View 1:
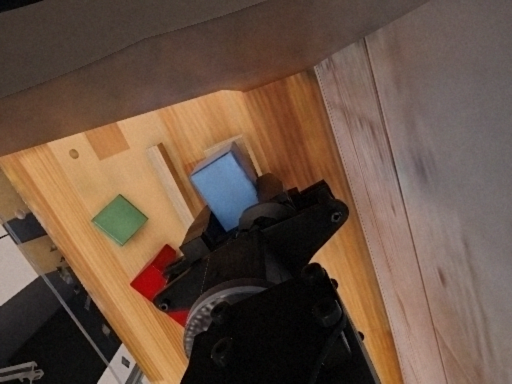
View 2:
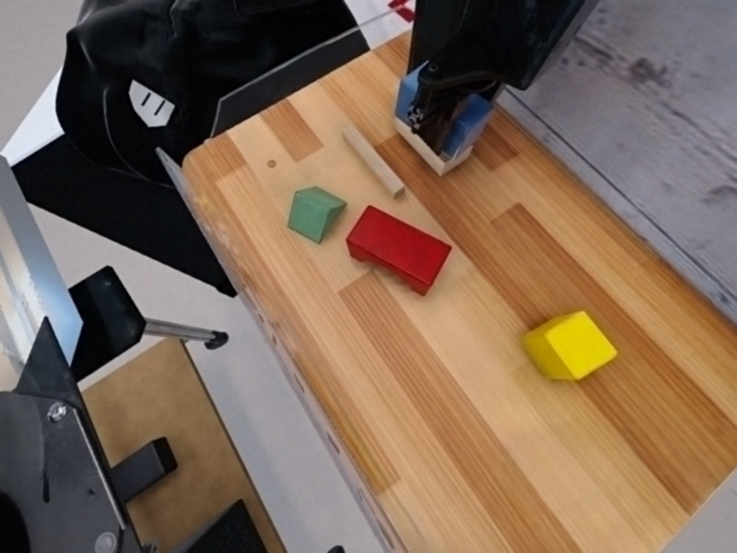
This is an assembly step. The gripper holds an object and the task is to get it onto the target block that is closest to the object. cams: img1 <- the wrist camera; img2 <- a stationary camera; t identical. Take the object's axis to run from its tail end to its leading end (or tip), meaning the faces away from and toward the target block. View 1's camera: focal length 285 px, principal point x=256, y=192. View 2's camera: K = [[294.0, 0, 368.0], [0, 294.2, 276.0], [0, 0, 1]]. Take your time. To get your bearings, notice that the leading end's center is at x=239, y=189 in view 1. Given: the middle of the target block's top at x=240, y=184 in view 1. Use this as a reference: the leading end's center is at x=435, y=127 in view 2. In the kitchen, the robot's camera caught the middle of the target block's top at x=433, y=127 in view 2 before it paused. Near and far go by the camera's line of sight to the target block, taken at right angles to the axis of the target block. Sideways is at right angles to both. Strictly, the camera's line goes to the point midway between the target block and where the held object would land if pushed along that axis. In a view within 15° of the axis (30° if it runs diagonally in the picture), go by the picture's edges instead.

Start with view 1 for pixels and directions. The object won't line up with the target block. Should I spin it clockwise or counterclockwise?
Spin it 9° clockwise.
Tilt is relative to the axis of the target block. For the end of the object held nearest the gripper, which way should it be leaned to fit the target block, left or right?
left
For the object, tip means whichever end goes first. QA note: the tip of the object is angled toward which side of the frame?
Left
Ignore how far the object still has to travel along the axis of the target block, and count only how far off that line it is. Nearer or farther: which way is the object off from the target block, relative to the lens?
Farther
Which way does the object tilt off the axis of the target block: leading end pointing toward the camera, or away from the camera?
away
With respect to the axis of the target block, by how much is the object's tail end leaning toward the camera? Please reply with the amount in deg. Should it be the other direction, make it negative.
+5
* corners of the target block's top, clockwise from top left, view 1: x=202, y=151, x=241, y=135, x=275, y=215, x=238, y=227
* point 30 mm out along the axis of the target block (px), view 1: x=232, y=200
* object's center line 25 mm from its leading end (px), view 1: x=236, y=201
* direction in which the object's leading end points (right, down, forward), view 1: [0.01, -0.30, 0.95]
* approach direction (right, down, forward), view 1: [0.09, -0.35, 0.93]
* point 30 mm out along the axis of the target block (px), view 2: x=441, y=93
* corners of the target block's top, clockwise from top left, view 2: x=394, y=112, x=423, y=94, x=474, y=144, x=444, y=164
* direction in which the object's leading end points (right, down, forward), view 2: [-0.03, 0.35, 0.94]
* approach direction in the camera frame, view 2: [0.04, 0.28, 0.96]
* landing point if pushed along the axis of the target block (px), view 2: x=434, y=130
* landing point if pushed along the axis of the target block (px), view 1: x=240, y=187
